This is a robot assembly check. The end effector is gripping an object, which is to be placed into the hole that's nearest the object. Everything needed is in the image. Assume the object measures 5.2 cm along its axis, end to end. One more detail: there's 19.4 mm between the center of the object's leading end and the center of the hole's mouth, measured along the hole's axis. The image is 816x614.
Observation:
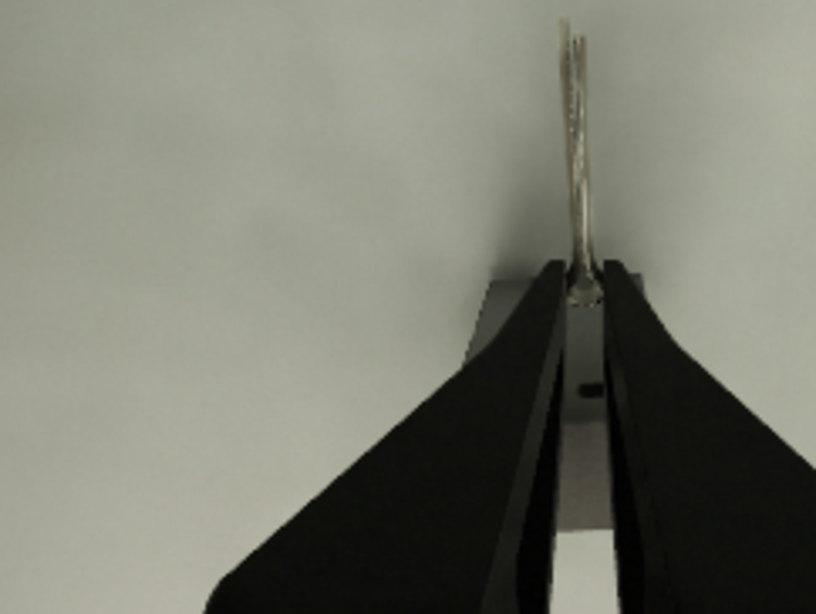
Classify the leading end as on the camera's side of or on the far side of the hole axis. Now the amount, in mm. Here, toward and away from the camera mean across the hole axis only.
Camera's side, 1.7 mm

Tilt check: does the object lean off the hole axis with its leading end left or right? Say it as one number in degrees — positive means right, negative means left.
-1

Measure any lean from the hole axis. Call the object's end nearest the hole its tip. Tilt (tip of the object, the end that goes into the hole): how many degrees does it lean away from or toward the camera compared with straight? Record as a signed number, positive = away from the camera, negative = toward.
14°

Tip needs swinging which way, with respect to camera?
Toward the camera.
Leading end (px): [585, 304]
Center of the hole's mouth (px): [599, 389]
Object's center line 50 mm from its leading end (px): [571, 36]
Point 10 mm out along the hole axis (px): [597, 344]
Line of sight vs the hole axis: 56 degrees
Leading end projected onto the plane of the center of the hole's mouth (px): [591, 395]
